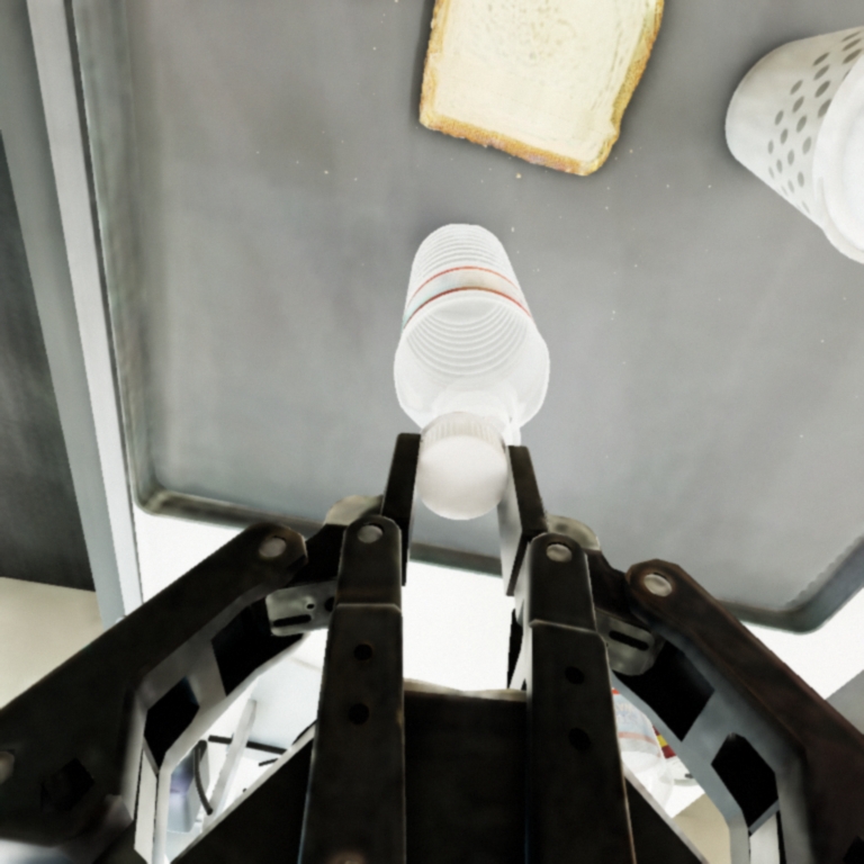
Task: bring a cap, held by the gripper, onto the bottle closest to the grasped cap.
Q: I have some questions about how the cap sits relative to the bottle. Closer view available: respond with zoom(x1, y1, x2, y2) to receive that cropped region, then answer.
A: zoom(360, 370, 550, 560)
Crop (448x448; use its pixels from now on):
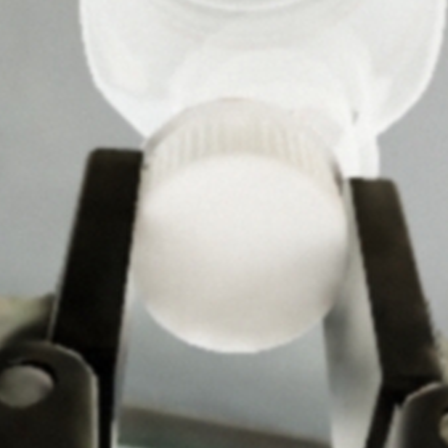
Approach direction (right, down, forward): [0.03, -0.55, 0.83]
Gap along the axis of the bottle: 8.4 mm

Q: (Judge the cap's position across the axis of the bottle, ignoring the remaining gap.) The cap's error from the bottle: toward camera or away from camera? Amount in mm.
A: Toward camera, 2.0 mm.

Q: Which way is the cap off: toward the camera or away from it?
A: Toward the camera, 2.0 mm.
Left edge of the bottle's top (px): (190, 176)
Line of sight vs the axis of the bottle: 35°

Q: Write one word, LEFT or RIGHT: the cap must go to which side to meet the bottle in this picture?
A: RIGHT

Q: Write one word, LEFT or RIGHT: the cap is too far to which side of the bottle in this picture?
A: LEFT
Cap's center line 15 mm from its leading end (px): (238, 254)
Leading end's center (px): (234, 198)
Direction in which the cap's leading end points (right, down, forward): [0.02, -0.38, 0.93]

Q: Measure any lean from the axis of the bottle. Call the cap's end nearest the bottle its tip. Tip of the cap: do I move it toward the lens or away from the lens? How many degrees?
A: Toward the lens, 11°

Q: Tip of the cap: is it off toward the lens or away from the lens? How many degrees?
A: Away from the lens, 11°
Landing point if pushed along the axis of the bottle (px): (233, 161)
